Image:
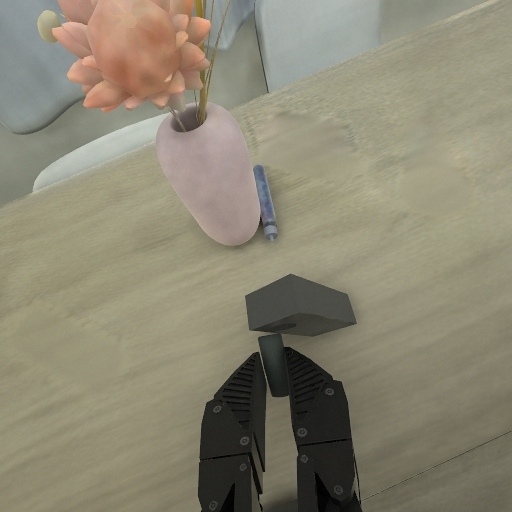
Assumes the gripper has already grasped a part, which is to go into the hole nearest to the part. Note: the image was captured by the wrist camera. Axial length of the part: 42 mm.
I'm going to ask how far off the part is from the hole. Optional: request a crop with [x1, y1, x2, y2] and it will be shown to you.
[200, 310, 310, 420]
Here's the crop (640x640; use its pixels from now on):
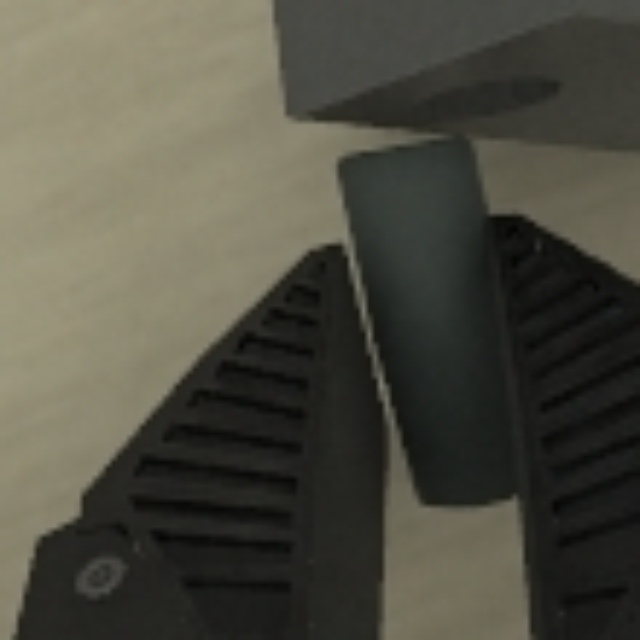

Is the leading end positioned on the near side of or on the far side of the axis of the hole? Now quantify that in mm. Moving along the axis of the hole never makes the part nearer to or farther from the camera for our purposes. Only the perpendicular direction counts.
Hard to tell from this view: probably between 5 mm to the near side and 9 mm to the far side. I'd look again from closer, or from another side.

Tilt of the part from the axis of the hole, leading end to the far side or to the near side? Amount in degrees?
11° to the near side

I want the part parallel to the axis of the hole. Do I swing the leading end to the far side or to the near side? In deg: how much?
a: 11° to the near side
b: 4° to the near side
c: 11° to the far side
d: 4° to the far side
c
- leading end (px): (402, 145)
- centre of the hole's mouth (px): (486, 99)
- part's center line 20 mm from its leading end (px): (431, 308)
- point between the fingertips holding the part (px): (435, 331)
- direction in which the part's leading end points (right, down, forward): [-0.17, -0.94, 0.30]
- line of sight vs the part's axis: 90°
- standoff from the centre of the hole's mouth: 3 mm
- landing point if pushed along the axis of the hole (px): (398, 120)
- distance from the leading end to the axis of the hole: 12 mm
